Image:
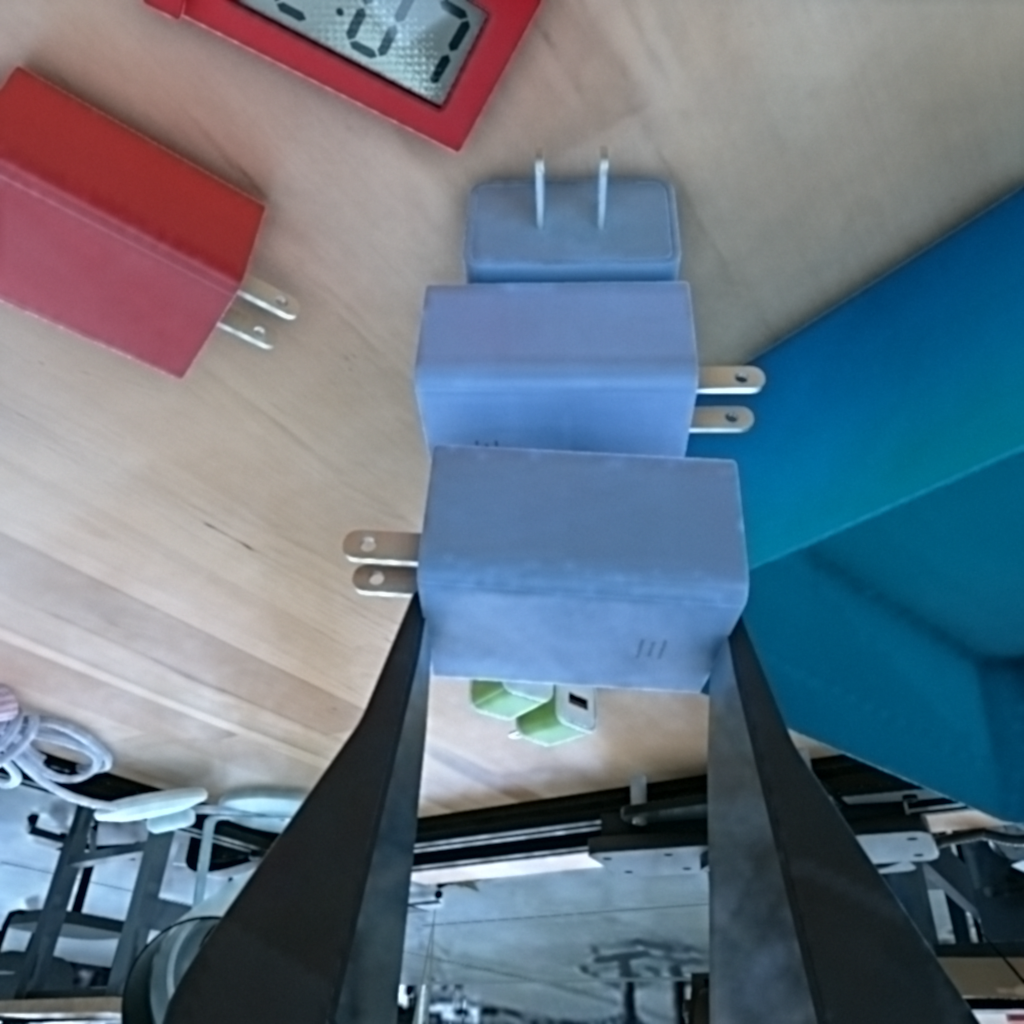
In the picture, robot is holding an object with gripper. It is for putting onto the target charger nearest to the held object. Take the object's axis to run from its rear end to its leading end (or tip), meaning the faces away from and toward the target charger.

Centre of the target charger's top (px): (555, 452)
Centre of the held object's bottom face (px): (575, 512)
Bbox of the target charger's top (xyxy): [412, 382, 700, 510]
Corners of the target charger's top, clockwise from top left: (412, 383), (700, 382), (675, 510), (438, 509)
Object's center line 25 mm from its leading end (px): (573, 625)
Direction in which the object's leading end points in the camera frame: [0.06, -0.83, 0.55]
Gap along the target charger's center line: 14.2 mm
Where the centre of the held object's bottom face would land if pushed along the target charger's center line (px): (575, 455)

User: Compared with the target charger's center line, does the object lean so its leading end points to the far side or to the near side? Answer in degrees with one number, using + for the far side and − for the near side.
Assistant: -1

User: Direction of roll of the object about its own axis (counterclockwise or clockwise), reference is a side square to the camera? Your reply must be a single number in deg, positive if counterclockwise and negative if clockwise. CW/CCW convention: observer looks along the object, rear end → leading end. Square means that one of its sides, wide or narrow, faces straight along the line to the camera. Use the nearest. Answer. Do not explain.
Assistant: -4

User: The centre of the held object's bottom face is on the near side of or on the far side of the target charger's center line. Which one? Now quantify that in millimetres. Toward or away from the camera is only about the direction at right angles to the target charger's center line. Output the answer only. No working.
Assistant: Far side, 1.0 mm

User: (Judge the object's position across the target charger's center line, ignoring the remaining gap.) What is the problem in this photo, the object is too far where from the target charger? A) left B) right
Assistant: B

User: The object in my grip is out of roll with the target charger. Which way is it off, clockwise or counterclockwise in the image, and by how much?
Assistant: Clockwise, by 4°.

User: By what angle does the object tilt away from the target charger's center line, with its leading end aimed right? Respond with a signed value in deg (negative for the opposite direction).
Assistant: +1

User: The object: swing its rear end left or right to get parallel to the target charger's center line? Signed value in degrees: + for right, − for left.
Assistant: +1
